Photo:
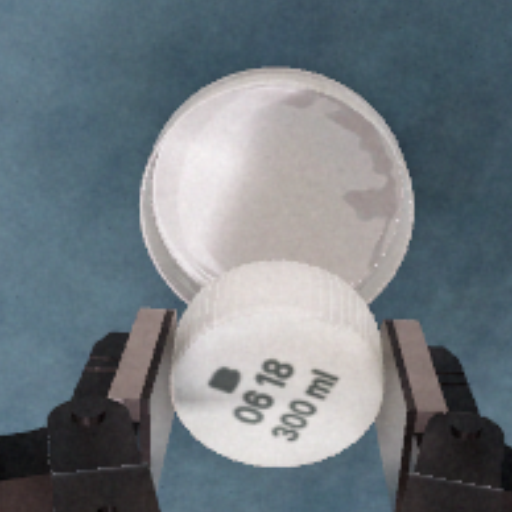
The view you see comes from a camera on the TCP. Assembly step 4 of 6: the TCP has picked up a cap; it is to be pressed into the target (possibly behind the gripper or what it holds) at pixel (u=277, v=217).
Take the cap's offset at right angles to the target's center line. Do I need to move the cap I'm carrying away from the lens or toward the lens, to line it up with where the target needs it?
I need to move it toward the lens.
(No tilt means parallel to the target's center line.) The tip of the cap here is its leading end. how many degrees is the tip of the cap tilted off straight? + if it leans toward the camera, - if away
+9°
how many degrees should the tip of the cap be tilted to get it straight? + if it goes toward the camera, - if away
-9°
